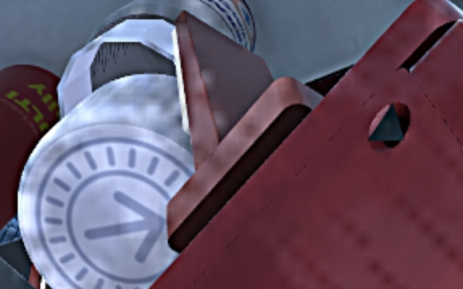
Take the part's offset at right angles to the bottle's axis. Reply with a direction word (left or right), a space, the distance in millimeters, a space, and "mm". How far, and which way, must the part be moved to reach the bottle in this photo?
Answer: left 17 mm

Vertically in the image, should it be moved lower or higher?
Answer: Higher

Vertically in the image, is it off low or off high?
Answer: Low

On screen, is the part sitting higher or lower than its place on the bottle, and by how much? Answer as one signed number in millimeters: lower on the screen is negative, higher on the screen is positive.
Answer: -3 mm
